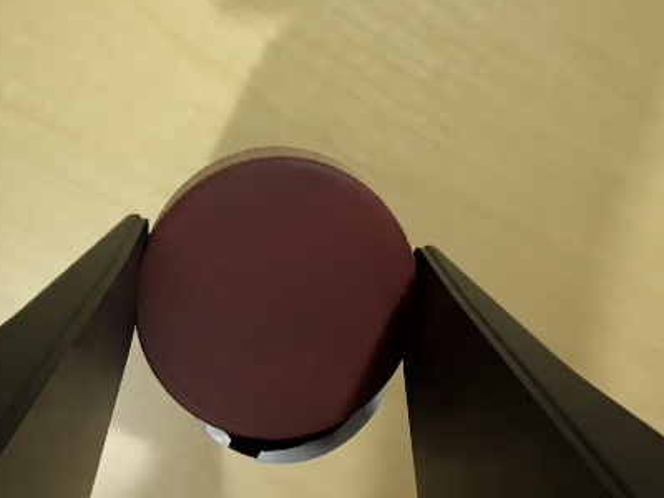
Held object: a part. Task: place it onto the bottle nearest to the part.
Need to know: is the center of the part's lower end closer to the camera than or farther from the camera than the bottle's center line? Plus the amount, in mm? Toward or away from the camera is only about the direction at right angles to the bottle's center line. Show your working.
Leading end at (275, 277), bottle at (287, 363)
Gap along the axis ≈ 8.3 mm
Pushed straight on, it lands at (273, 260)
Its miss has a component of 103.5 px closer to the camera
Scale that way ≈ 5.75 px/mm
Offset = 103.5 / 5.75 = 18.0 mm
Answer: closer, 18.0 mm
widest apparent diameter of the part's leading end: 266 px
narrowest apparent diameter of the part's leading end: 256 px
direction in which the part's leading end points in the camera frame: [-0.11, -0.03, 0.99]
